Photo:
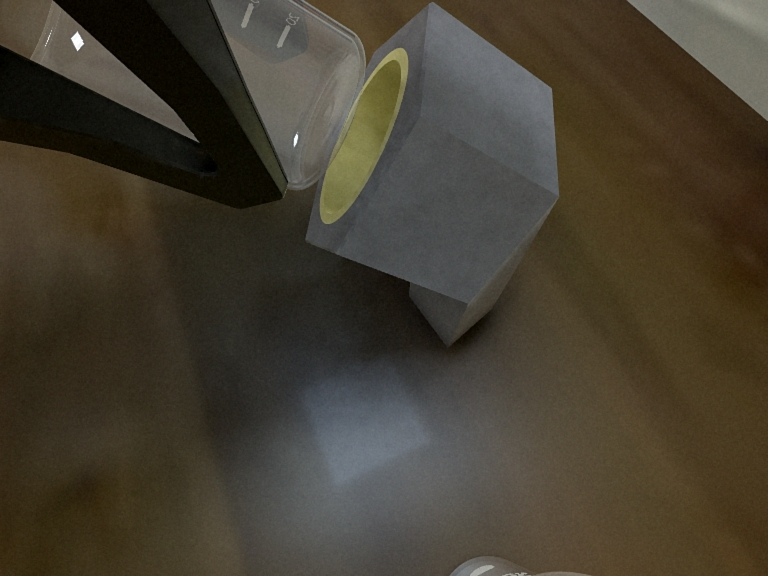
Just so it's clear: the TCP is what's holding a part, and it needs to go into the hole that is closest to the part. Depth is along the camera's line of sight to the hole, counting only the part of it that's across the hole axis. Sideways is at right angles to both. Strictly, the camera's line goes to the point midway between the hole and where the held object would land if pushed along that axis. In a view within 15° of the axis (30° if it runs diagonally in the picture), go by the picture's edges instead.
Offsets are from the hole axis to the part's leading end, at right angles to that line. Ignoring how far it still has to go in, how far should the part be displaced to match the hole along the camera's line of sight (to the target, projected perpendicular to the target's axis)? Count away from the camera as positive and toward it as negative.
+2 mm

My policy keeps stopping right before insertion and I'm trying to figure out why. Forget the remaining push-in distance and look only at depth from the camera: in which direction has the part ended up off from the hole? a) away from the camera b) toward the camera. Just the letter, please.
b

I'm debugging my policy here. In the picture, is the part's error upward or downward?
Upward

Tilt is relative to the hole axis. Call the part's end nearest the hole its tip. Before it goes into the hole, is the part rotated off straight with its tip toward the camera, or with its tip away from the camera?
It's rotated with its tip away from the camera.

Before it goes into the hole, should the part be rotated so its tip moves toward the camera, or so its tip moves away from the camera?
It should be rotated so its tip moves toward the camera.
